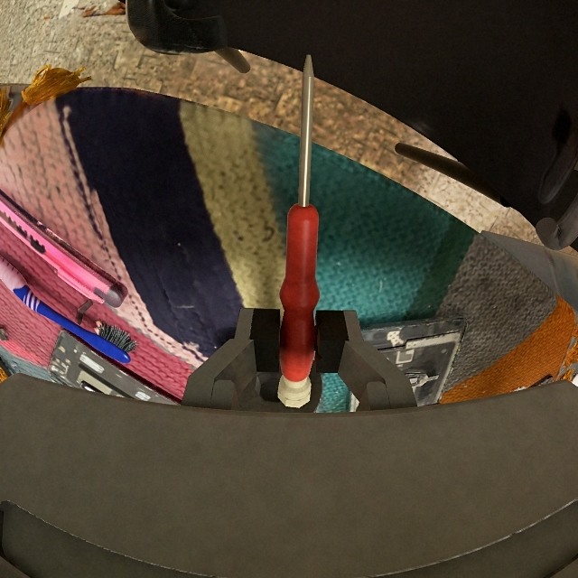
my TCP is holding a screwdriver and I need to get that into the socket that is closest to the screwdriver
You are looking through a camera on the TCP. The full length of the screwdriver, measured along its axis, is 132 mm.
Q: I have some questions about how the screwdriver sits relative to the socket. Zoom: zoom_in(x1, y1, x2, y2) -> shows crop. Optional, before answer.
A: zoom_in(220, 290, 370, 440)
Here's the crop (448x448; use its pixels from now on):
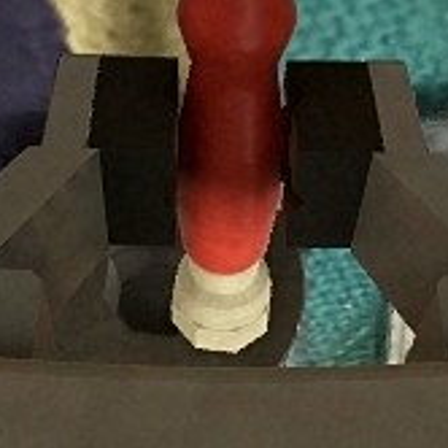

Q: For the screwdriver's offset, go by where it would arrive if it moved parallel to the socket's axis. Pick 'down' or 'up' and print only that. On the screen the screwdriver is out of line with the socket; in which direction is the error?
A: down

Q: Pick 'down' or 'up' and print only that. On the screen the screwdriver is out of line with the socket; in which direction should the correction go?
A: up

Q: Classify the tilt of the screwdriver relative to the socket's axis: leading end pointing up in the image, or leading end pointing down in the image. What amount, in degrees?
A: 20° down

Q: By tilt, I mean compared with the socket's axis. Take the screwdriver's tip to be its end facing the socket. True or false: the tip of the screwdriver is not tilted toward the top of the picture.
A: True

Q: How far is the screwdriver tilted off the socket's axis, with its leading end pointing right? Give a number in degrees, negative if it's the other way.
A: -2

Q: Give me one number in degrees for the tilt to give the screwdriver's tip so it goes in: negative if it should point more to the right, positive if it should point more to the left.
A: -2°

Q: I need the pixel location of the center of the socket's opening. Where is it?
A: (158, 283)

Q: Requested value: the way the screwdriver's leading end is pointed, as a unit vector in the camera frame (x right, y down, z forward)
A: [-0.02, 0.81, 0.59]

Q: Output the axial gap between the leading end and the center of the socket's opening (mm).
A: 4.9

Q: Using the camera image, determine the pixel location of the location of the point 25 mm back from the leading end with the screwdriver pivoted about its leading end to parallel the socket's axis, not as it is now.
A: (221, 272)

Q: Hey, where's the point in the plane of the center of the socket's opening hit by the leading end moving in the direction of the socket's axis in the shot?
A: (220, 319)
